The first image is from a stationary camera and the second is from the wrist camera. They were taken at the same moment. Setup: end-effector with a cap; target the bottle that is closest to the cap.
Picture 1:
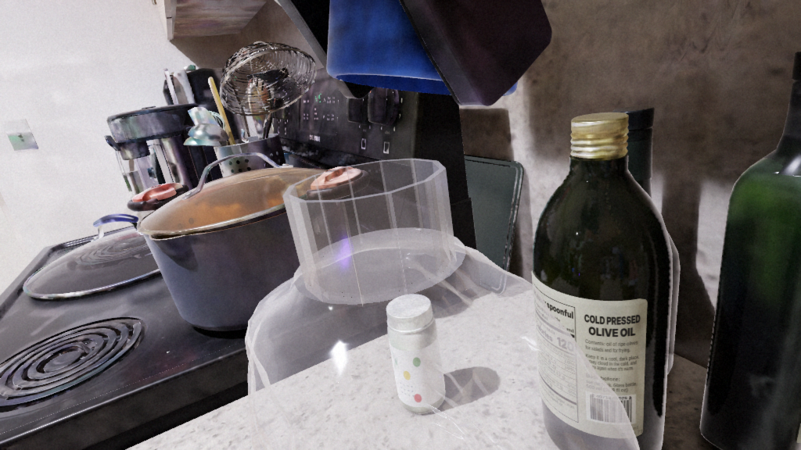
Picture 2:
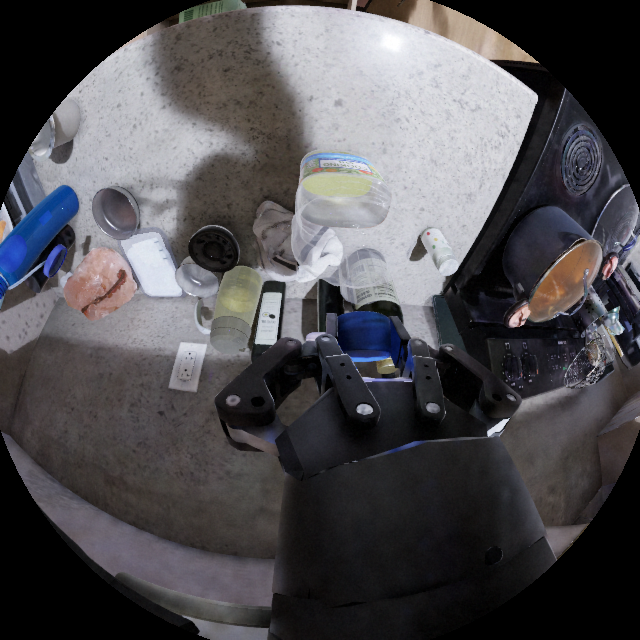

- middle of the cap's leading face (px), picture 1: (420, 86)
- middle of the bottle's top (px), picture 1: (364, 177)
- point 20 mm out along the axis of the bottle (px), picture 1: (347, 84)
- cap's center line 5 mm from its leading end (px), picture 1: (422, 63)
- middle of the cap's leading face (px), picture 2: (361, 321)
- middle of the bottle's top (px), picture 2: (365, 289)
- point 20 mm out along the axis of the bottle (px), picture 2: (369, 310)
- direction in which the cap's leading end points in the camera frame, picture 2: [0.05, -0.93, 0.35]
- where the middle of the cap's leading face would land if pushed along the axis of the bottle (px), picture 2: (358, 303)
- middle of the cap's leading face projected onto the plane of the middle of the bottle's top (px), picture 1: (430, 161)
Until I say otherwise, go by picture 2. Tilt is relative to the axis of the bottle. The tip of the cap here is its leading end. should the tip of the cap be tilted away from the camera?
yes
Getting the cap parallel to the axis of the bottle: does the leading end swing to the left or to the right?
left
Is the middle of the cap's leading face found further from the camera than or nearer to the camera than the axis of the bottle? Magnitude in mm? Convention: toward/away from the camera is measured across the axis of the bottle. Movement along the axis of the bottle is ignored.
further, 15.6 mm
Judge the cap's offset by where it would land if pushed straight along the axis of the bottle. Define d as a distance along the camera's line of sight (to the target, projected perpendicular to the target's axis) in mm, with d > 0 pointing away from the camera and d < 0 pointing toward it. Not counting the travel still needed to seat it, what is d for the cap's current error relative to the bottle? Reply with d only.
15.6
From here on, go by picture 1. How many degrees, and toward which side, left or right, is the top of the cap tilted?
14 degrees, right
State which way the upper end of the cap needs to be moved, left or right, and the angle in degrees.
Left, 14 degrees
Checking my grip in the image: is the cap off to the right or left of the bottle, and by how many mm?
Right, 15.6 mm
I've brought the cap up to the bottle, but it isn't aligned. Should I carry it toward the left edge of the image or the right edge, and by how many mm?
The left edge, 15.6 mm
